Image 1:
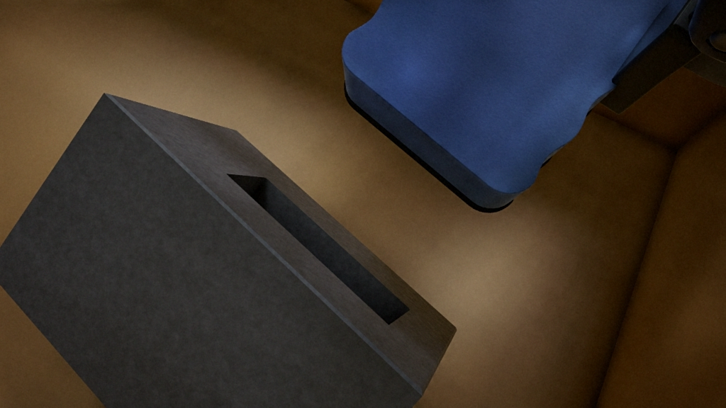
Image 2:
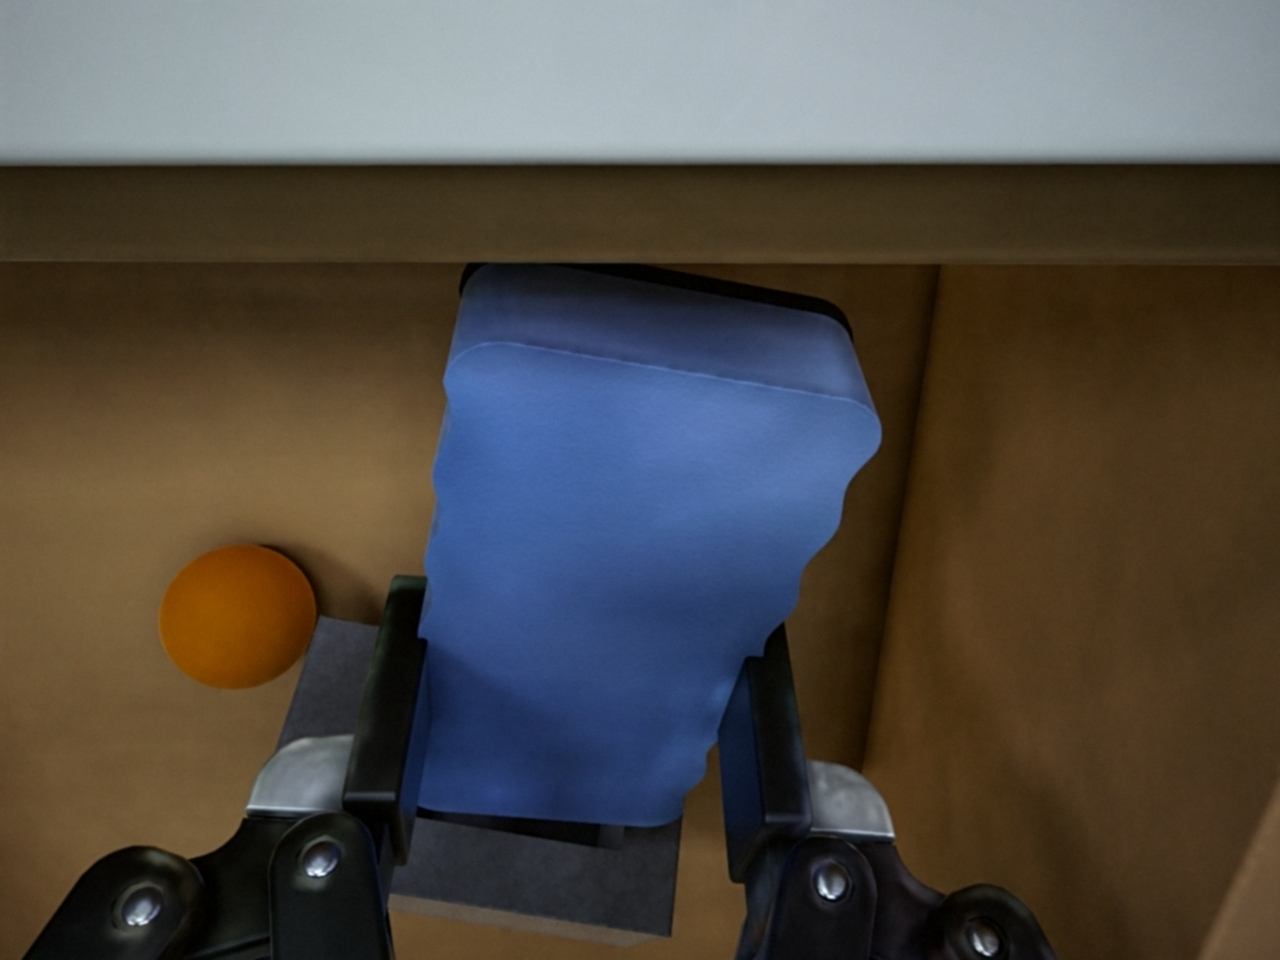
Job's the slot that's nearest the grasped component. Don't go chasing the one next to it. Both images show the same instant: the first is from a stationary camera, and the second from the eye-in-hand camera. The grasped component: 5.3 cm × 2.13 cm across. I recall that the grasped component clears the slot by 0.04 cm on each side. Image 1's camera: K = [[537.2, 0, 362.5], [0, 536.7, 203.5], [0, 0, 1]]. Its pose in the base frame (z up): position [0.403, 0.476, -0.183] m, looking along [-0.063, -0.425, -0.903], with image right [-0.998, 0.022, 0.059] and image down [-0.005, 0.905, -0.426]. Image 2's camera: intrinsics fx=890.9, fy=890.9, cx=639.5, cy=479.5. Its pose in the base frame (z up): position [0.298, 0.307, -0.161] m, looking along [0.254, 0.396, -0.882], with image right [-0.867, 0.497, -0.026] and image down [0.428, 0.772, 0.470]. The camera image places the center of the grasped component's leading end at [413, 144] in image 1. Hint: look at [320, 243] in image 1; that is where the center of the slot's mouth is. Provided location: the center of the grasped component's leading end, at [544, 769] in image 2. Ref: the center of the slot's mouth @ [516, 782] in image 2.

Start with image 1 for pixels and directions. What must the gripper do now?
Tilt the grasped component's tail end 3° left and 17° toward the camera, pivoting on its leading end. Turn it 5° clockwise, as seen from its tail end. Move the grasped component 2 mm left and 4 mm away from the camera. Then slide it straight in.
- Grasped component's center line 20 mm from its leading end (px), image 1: [468, 83]
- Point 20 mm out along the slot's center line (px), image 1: [370, 180]
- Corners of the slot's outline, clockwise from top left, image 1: [224, 172], [265, 177], [410, 309], [390, 326]
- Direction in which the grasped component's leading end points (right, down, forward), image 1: [-0.66, 0.74, -0.12]
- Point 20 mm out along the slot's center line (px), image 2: [524, 763]
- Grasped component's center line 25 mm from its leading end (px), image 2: [565, 699]
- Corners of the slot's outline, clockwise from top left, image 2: [411, 714], [635, 754], [623, 852], [386, 812]
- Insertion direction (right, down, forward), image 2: [-0.21, 0.48, 0.85]
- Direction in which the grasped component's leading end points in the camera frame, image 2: [-0.22, 0.72, 0.66]
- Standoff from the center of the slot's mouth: 33 mm
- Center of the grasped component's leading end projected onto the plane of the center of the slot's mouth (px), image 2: [527, 799]
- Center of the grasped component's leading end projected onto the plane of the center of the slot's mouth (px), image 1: [325, 252]

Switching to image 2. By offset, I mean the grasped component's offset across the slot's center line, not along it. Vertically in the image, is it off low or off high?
Low

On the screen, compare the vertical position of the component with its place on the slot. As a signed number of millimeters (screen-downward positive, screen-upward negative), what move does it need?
-4 mm
